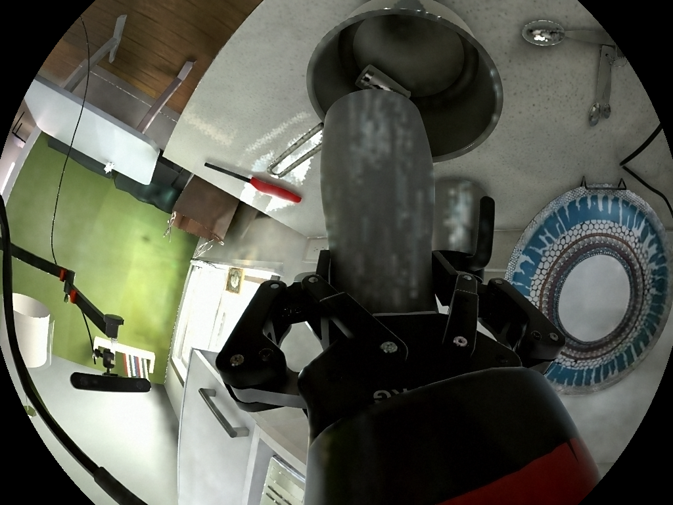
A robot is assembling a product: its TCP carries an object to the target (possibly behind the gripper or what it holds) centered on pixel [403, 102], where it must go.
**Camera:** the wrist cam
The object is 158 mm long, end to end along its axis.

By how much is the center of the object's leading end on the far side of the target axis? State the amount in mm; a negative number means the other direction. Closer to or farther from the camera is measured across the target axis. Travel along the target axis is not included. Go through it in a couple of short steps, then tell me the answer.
Leading end at [372, 120], target at [403, 102]
Gap along the axis ≈ 20.1 mm
Pushed straight in, it lands at [376, 106]
Its miss has a component of 9.6 px away from the camera
Scale that way ≈ 0.85 px/mm
Offset = 9.6 / 0.85 = 11.3 mm
Final answer: 11.3
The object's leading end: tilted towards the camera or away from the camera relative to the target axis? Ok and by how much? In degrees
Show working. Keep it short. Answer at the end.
Leading end at [372, 120]
50 mm back along its center line: [376, 171]
If it were straight, that would be at [361, 164]
The difference has a component of 5.0 px away from the camera
At about 0.79 px/mm, that's 5.0 / 0.79 = 6.3 mm
Its rear end leans asin(6.3 / 50) = 7° that way, so its leading end points towards the camera
Final answer: 7 degrees towards
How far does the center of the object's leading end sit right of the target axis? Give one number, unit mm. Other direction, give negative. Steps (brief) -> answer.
Leading end at [372, 120], target at [403, 102]
Gap along the axis ≈ 20.1 mm
Pushed straight in, it lands at [376, 106]
Its miss has a component of 25.7 px left
Scale that way ≈ 1.15 px/mm
Offset = 25.7 / 1.15 = 22.3 mm
Final answer: -22.3
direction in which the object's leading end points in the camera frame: [0.00, -0.99, 0.15]
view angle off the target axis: 37 degrees
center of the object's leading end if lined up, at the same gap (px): [401, 116]
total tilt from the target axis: 15 degrees
